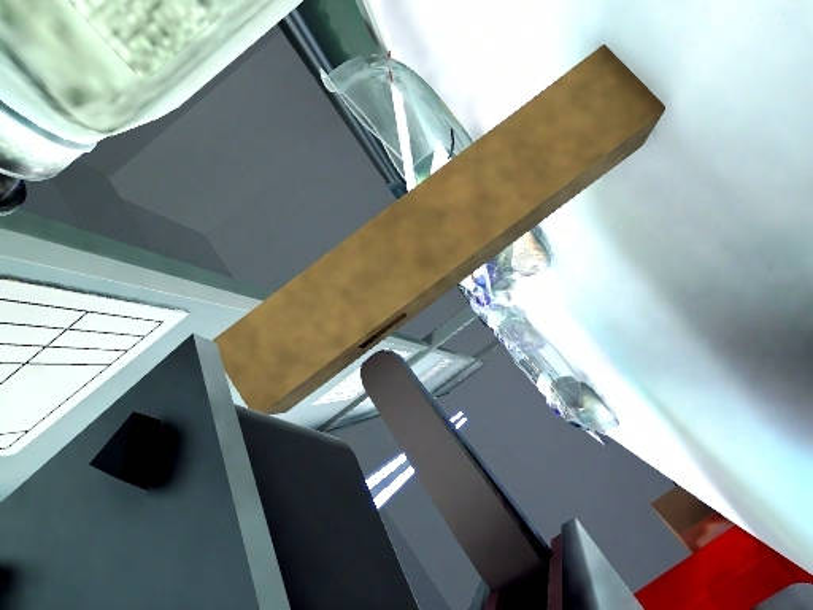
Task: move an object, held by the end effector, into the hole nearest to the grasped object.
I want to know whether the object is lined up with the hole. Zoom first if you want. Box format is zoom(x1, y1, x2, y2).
zoom(260, 260, 530, 530)
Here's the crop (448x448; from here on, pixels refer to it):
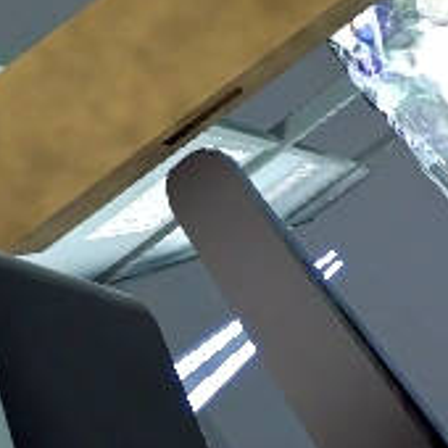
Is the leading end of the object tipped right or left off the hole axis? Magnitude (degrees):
0 deg
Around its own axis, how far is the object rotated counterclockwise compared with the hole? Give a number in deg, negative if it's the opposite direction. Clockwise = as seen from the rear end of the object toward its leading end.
+20
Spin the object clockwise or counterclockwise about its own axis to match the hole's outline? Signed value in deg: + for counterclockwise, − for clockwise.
-20
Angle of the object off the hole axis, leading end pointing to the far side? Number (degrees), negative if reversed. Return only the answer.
+1
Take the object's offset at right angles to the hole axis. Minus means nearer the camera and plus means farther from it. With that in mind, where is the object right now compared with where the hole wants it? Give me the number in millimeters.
+2.7 mm
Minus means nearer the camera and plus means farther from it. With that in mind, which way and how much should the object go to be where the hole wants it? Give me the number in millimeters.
-2.7 mm
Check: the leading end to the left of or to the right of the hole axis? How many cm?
0.49 cm left
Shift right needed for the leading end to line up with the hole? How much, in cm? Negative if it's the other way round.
+0.49
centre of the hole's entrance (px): (203, 116)
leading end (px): (185, 159)
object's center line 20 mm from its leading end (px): (279, 294)
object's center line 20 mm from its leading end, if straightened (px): (280, 293)
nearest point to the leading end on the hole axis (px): (215, 133)
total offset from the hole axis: 0.56 cm
